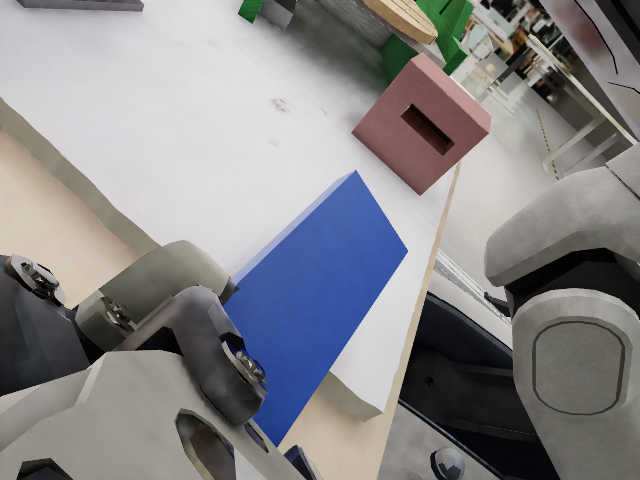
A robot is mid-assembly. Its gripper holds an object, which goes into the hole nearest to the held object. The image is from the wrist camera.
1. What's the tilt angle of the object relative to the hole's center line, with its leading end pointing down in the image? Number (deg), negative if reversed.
-9

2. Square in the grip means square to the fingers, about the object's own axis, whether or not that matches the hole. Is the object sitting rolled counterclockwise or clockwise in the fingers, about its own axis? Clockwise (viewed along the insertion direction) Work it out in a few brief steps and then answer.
Across its leading end, its midline runs from (346, 174) to (398, 253)
Square in the fingers, that would run from (341, 177) to (403, 252)
So it's rolled about 9° clockwise
=> Clockwise

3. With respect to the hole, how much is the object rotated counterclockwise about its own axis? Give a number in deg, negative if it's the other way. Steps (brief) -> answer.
Across its leading end, its midline runs from (346, 174) to (398, 253)
Matched to the hole, that would run from (337, 181) to (408, 249)
So it's rolled about 17° clockwise
=> -17

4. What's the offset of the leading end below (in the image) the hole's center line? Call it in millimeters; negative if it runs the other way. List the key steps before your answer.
Leading end at (373, 215), hole at (427, 130)
Gap along the axis ≈ 172.4 mm
Pushed straight in, it lands at (427, 129)
Its miss has a component of 0.5 px up in the image
Scale that way ≈ 1.19 px/mm
Offset = 0.5 / 1.19 = 0.4 mm
=> -0.4
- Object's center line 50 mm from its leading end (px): (320, 277)
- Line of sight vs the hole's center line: 16°
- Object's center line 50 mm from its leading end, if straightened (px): (340, 267)
